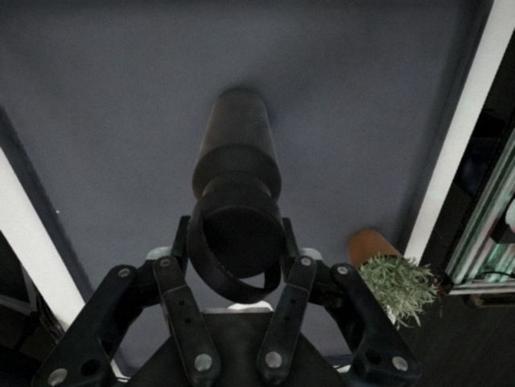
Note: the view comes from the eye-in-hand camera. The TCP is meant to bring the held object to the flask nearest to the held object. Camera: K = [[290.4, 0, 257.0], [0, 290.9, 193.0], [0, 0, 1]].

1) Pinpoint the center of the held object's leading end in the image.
(236, 222)
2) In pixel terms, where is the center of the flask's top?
(236, 214)
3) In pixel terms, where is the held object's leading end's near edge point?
(237, 183)
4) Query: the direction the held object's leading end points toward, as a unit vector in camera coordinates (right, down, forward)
[-0.06, -0.54, 0.84]
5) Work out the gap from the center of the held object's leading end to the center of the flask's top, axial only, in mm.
13
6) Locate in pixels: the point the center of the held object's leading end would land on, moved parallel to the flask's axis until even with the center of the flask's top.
(236, 210)
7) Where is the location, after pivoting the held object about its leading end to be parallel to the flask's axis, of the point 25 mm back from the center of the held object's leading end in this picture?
(236, 248)
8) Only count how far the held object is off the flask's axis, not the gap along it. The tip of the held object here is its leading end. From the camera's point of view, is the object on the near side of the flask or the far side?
The near side.
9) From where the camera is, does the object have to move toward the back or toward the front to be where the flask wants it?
back
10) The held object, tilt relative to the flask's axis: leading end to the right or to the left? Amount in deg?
0.7° left
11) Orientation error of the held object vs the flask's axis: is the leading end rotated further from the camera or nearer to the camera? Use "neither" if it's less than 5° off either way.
neither
